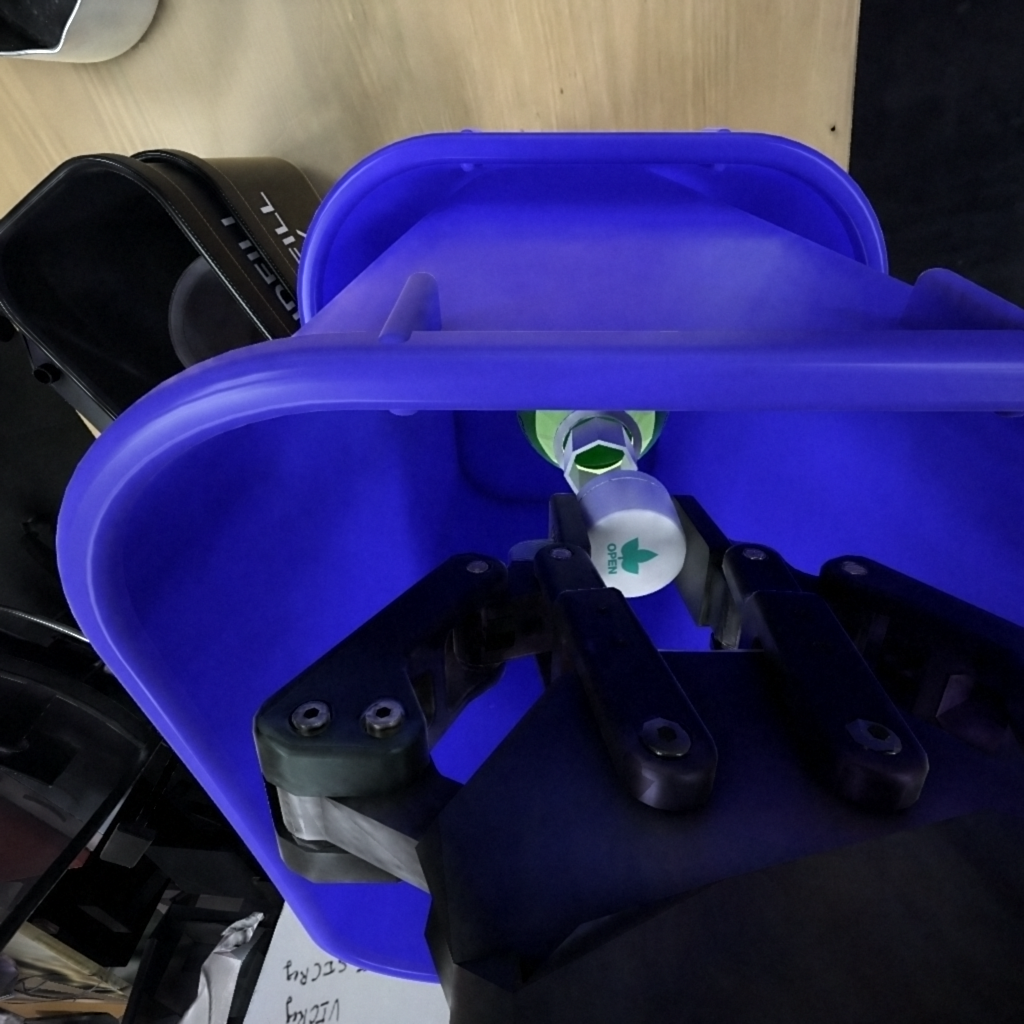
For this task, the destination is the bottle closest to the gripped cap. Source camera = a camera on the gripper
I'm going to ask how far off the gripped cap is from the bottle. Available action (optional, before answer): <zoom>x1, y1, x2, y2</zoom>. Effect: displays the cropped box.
<zoom>500, 370, 720, 590</zoom>
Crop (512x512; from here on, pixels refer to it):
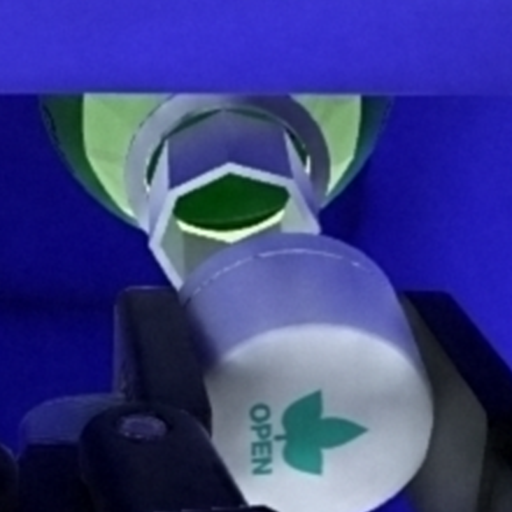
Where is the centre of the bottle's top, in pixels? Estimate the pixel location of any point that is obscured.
(233, 238)
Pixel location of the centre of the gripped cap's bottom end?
(280, 333)
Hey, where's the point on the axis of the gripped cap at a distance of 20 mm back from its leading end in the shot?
(305, 431)
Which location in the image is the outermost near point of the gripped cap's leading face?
(268, 232)
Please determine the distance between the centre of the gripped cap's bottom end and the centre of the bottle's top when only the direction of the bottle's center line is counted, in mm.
29 mm
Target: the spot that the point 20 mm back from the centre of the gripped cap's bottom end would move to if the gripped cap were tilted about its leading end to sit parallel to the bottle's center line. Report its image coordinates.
(295, 433)
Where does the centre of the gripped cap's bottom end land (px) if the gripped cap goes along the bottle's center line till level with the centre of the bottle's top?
(263, 219)
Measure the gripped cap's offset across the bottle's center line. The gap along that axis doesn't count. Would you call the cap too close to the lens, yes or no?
Yes
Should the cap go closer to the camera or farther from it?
Farther
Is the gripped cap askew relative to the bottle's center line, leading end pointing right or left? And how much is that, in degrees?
Left, 3°
